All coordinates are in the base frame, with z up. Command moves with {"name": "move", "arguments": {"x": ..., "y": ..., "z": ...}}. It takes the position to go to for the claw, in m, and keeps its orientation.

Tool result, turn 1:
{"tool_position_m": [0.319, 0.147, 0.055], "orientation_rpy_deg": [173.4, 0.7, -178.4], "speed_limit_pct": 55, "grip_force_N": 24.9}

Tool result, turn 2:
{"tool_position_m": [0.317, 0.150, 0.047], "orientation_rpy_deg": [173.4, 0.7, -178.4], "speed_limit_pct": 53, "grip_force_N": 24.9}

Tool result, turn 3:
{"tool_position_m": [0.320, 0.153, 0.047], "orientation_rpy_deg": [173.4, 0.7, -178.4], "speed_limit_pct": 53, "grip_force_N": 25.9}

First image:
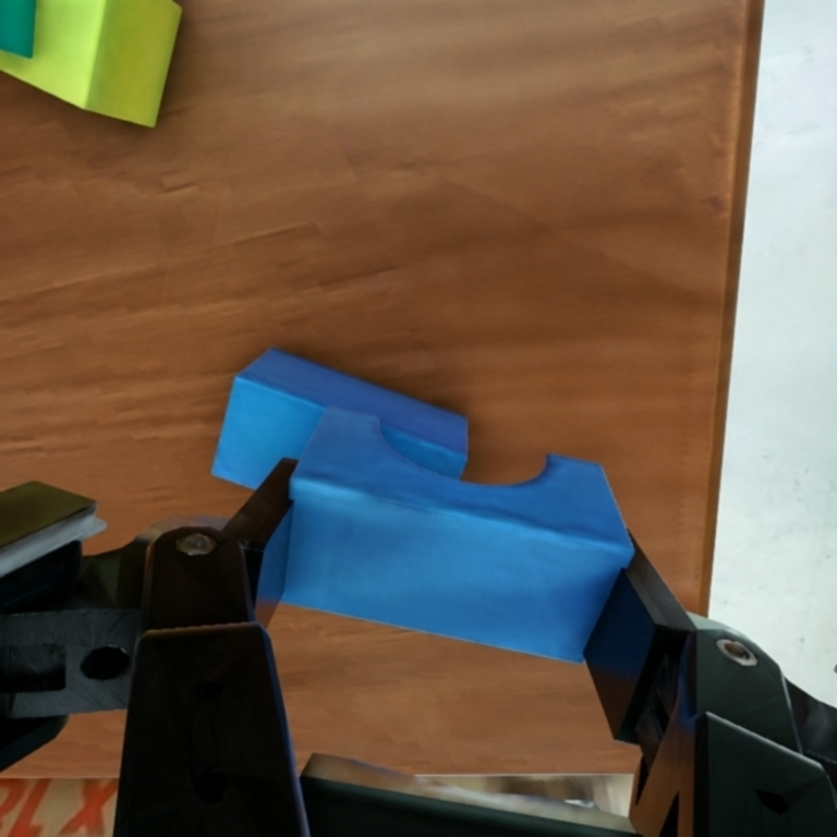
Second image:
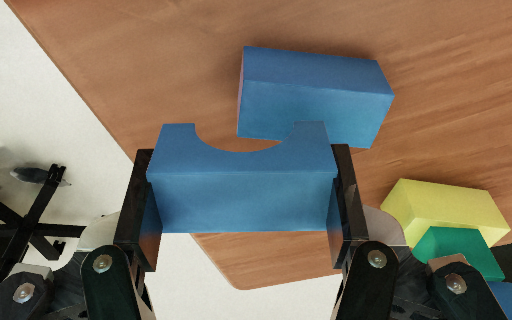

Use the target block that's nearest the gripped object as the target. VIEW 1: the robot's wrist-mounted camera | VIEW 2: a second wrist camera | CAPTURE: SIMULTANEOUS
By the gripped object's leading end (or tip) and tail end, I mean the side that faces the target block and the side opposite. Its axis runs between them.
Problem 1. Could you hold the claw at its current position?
{"name": "move", "arguments": {"x": 0.320, "y": 0.153, "z": 0.047}}
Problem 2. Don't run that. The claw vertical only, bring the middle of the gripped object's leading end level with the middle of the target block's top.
{"name": "move", "arguments": {"x": 0.320, "y": 0.153, "z": 0.035}}
